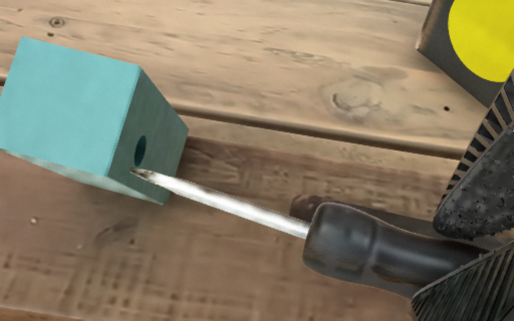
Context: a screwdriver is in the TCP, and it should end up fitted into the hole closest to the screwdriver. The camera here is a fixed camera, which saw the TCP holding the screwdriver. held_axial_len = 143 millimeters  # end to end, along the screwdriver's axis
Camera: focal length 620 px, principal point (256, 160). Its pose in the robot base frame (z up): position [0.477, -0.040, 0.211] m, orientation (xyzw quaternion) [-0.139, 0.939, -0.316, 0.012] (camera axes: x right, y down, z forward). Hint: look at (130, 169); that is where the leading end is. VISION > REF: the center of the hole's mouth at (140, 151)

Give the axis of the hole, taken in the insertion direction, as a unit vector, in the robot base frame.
[1.00, 0.00, 0.00]
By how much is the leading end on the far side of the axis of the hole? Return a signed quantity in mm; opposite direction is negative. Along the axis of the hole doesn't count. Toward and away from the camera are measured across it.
-6.9
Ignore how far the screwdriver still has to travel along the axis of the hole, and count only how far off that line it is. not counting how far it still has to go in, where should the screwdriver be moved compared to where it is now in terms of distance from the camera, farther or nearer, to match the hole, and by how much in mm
farther, 6.9 mm
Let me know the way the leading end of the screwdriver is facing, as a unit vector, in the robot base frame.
[1.00, -0.09, -0.02]
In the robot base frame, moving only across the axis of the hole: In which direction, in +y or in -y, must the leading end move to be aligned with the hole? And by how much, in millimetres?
-y, 8.7 mm
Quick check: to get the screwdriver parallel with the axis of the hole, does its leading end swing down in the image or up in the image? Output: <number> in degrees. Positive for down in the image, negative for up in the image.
4
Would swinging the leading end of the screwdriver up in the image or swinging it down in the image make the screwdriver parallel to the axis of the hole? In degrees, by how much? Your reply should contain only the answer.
down, 4 deg
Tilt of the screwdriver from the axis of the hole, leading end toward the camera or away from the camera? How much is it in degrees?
away, 4 deg
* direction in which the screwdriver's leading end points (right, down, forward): [-0.93, -0.31, 0.18]
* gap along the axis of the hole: 0.8 mm
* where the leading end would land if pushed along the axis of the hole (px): (127, 169)
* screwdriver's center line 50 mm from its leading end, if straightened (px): (305, 217)
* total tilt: 5 deg
